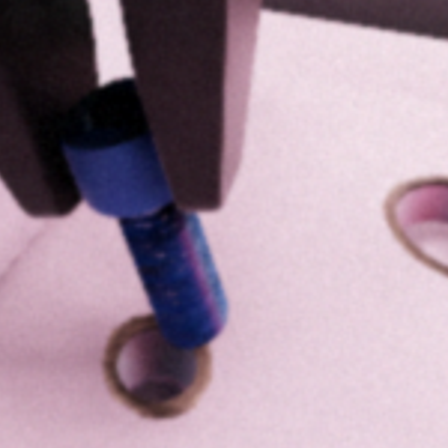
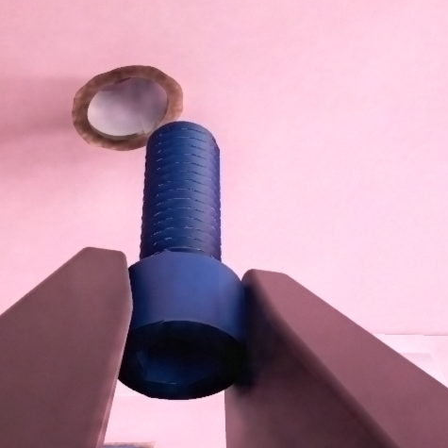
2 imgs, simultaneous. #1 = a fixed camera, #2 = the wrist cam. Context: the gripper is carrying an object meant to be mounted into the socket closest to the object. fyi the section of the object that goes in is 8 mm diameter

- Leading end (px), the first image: (195, 318)
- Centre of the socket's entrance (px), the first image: (157, 361)
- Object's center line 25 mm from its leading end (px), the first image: (126, 133)
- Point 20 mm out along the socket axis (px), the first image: (153, 227)
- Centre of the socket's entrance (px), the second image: (128, 109)
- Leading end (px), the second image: (182, 148)
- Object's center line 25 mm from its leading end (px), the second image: (178, 336)
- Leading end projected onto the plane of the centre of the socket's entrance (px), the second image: (166, 104)
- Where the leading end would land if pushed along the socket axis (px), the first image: (195, 365)

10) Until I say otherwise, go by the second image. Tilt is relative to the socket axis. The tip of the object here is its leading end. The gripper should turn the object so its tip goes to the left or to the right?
So the tip goes to the left.

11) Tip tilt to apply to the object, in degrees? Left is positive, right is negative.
+15°

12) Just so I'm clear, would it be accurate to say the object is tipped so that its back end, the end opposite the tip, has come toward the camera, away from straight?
Yes

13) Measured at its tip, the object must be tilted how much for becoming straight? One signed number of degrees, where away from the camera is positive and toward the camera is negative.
-5°

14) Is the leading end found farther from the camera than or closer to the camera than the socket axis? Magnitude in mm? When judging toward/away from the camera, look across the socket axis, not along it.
Farther, 1 mm

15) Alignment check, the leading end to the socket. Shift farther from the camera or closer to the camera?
Closer
